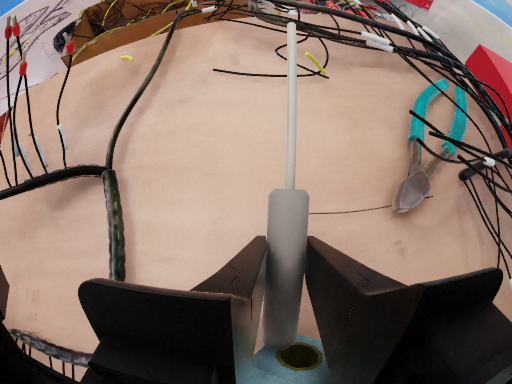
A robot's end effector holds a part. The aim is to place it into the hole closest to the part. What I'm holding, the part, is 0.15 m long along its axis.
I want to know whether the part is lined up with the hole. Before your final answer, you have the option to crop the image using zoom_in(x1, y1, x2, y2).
zoom_in(210, 204, 390, 384)
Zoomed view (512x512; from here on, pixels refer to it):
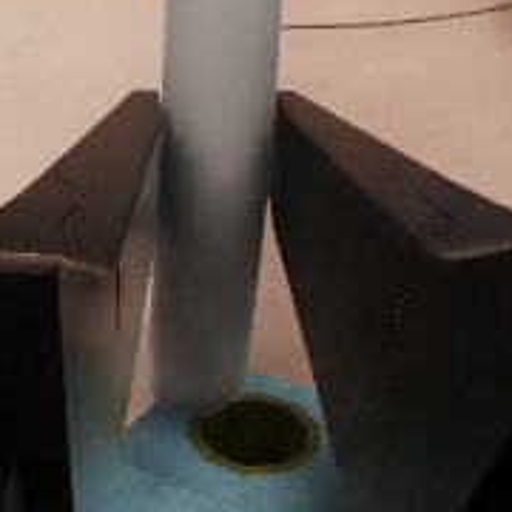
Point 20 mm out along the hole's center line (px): (271, 331)
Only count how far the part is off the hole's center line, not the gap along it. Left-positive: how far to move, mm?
-10.5 mm
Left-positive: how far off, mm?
10.5 mm
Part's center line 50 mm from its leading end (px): (218, 118)
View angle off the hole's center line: 50.2 degrees
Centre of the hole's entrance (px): (254, 431)
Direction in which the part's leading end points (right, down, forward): [-0.04, 1.00, 0.05]
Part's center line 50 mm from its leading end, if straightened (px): (223, 117)
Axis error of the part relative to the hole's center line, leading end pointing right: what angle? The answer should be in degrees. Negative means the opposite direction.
0.8
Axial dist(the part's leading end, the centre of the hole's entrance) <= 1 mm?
Yes
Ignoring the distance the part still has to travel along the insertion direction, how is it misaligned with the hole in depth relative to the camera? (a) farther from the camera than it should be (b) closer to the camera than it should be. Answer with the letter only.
a
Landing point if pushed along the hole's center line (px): (194, 396)
